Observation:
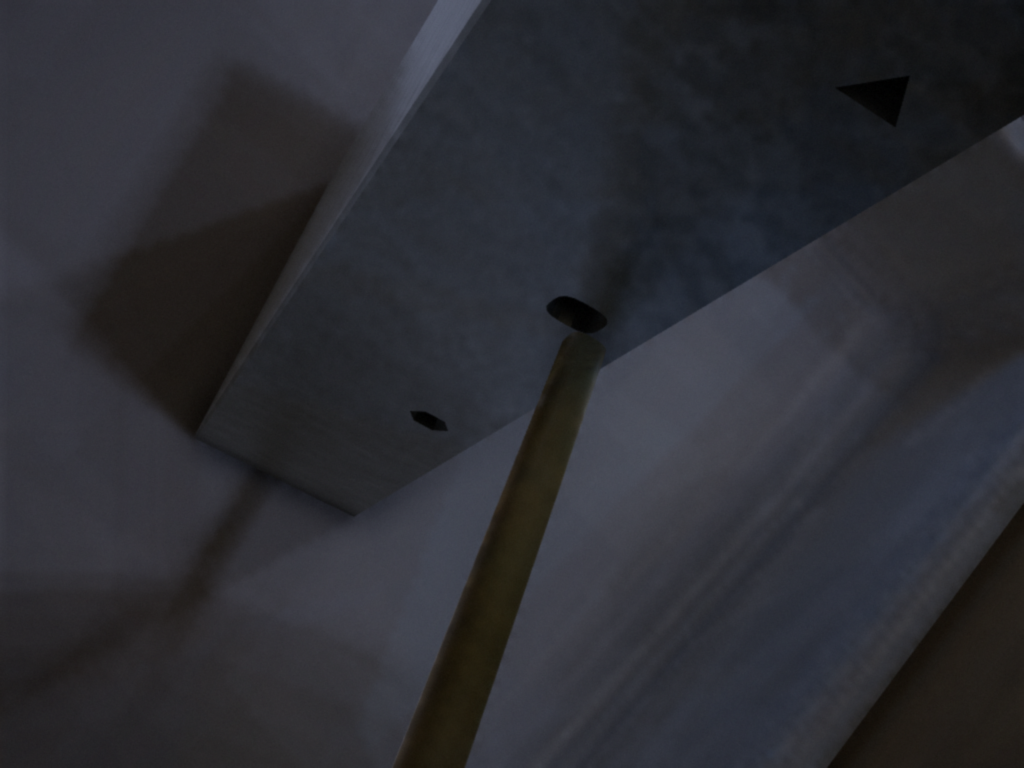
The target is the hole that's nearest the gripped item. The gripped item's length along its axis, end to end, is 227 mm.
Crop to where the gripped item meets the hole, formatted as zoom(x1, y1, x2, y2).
zoom(360, 250, 760, 650)
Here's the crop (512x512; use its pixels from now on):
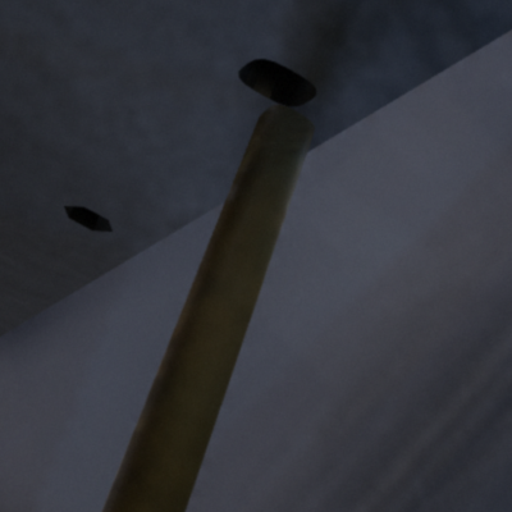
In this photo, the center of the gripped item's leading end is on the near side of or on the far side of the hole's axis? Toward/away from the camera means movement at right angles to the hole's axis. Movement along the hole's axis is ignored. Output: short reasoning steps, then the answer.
Leading end at (286, 124), hole at (277, 83)
Gap along the axis ≈ 1.8 mm
Pushed straight in, it lands at (294, 104)
Its miss has a component of 13.7 px to the far side
Scale that way ≈ 6.01 px/mm
Offset = 13.7 / 6.01 = 2.3 mm
Final answer: Far side
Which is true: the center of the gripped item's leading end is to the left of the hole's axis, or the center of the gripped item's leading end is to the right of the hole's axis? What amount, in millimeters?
Right, 1.8 mm
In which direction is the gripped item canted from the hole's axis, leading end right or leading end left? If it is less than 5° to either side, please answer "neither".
neither
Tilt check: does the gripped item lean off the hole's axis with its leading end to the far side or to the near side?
Far side
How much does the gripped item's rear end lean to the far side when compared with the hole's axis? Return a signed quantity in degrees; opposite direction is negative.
-12
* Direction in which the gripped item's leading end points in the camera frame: [0.31, -0.76, 0.58]
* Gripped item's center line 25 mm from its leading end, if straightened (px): (166, 424)
